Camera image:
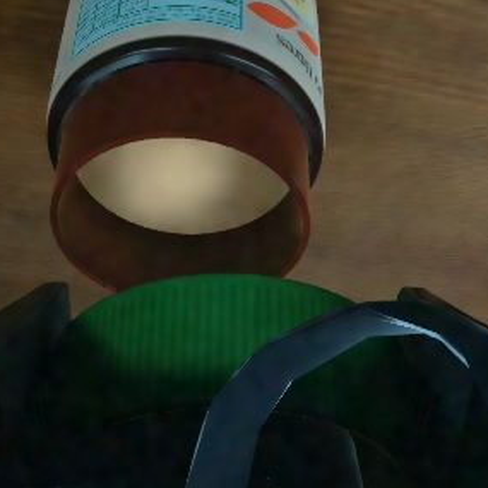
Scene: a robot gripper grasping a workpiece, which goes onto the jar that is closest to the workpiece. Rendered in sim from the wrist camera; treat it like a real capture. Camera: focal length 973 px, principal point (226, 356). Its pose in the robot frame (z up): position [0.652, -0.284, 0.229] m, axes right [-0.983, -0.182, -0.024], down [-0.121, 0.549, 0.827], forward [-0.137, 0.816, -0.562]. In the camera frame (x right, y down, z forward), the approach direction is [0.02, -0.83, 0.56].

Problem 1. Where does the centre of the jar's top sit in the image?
(180, 229)

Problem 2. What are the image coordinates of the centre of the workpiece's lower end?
(228, 382)

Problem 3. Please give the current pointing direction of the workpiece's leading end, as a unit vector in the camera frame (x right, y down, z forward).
[0.02, -0.84, 0.55]

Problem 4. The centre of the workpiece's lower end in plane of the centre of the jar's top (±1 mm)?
No

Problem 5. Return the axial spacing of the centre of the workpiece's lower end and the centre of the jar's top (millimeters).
48

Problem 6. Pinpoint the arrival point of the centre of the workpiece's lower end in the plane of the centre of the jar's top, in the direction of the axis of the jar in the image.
(233, 198)

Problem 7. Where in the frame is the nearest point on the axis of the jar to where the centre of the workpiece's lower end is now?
(168, 408)

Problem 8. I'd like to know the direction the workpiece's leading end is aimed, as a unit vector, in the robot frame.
[0.01, -0.01, -1.00]

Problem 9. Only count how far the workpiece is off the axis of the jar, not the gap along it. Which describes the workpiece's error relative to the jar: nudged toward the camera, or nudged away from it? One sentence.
It's nudged toward the camera.

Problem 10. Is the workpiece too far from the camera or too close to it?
Too close to the camera, by 11 mm.

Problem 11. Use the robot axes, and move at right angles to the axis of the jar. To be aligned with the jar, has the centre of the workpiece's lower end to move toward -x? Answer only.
No

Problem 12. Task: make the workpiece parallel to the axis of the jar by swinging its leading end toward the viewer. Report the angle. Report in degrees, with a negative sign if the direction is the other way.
-0.9

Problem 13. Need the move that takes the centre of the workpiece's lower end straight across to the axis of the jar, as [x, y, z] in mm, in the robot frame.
[10.0, 12.3, 0.0]

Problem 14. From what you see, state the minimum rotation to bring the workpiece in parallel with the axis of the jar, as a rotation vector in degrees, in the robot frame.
[1, 1, 0]

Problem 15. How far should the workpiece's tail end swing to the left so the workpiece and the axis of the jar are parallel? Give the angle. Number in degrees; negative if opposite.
0.5

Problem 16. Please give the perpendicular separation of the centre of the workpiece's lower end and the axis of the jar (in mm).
16
